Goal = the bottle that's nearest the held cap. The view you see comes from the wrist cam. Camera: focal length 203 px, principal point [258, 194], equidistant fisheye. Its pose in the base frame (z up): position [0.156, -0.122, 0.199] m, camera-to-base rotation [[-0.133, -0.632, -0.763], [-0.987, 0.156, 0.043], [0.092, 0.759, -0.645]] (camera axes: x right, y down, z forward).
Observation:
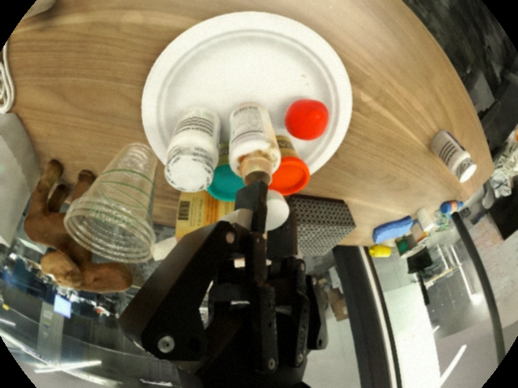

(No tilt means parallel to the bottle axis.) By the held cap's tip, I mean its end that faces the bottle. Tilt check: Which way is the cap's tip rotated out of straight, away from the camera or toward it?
The tip is rotated 14° away from the camera.
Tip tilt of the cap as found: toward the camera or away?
As found, the tip is tilted 14° away from the camera.
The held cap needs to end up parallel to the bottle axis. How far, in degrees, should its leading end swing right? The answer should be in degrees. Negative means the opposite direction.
12
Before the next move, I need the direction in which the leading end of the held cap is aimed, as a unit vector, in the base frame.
[-0.23, 0.22, -0.95]
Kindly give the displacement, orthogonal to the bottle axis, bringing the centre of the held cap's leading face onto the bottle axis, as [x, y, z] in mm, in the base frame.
[6.1, 2.8, 0.0]
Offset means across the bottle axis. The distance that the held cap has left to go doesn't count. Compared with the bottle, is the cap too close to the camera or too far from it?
Too far
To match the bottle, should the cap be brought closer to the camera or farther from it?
Closer
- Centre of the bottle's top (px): [257, 180]
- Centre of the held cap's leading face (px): [265, 206]
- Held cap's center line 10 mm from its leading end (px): [270, 215]
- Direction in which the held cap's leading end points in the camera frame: [-0.27, -0.54, 0.80]
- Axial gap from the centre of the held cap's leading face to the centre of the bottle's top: 19.6 mm
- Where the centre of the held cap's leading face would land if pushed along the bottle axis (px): [262, 185]
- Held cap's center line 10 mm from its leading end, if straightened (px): [267, 218]
